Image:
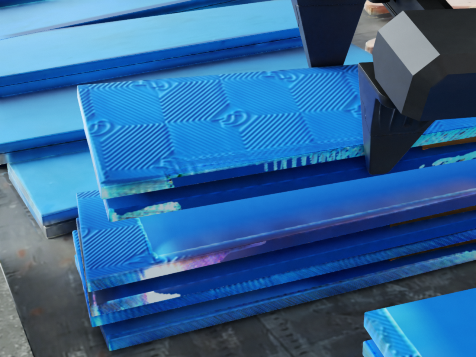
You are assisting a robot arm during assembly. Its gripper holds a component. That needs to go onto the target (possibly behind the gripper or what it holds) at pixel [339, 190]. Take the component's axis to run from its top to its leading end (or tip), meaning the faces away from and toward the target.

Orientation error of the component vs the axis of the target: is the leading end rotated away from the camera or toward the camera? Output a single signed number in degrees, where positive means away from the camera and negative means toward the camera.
7.1

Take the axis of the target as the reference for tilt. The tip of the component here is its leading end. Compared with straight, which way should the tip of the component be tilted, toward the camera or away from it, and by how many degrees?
Toward the camera, 7.1°

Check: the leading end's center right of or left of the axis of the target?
Right

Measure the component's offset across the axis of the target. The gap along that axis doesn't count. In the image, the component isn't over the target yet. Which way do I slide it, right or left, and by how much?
Left, 13.2 mm

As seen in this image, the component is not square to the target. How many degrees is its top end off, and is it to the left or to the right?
6.4 degrees, to the right

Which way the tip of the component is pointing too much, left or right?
It points too much to the left.

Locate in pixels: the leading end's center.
x=366, y=140

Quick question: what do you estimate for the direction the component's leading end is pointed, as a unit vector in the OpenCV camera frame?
[-0.08, 0.78, 0.63]

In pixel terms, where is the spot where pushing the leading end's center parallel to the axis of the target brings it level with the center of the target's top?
x=363, y=192
